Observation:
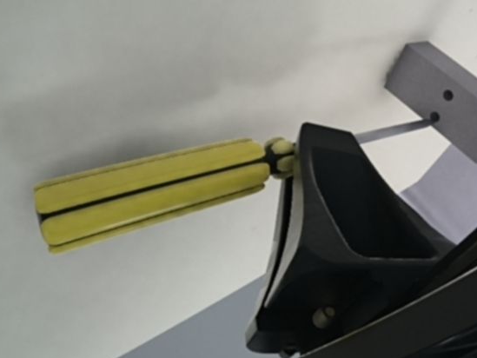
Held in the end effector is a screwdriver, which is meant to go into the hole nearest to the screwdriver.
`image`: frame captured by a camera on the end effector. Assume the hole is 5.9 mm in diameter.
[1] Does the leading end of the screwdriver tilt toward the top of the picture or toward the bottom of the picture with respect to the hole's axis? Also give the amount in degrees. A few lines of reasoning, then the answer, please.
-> Leading end at (434, 121)
50 mm back along its center line: (371, 135)
If it were straight, that would be at (378, 148)
The difference has a component of 13.9 px toward the top of the picture
At about 2.36 px/mm, that's 13.9 / 2.36 = 5.9 mm
Its tail end leans asin(5.9 / 50) = 7° that way, so its leading end points toward the bottom of the picture
Final answer: 7 deg down
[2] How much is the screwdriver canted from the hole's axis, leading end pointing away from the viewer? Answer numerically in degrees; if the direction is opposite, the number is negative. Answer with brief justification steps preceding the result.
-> Leading end at (434, 121)
50 mm back along its center line: (371, 135)
If it were straight, that would be at (378, 148)
The difference has a component of 1.5 px away from the viewer
At about 1.79 px/mm, that's 1.5 / 1.79 = 0.8 mm
Its tail end leans asin(0.8 / 50) = 1° that way, so its leading end points toward the viewer
Final answer: -1
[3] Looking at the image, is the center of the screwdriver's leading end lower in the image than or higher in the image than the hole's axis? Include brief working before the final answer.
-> Leading end at (434, 121), hole at (434, 116)
Gap along the axis ≈ 1.7 mm
Pushed straight in, it lands at (435, 120)
Its miss has a component of 3.7 px toward the bottom of the picture
Scale that way ≈ 1.89 px/mm
Offset = 3.7 / 1.89 = 2.0 mm
Final answer: Lower
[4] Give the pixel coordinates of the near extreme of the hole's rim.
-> (439, 114)
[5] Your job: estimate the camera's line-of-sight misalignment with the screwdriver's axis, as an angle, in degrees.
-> 33
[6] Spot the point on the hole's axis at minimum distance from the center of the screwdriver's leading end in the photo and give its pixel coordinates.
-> (433, 117)
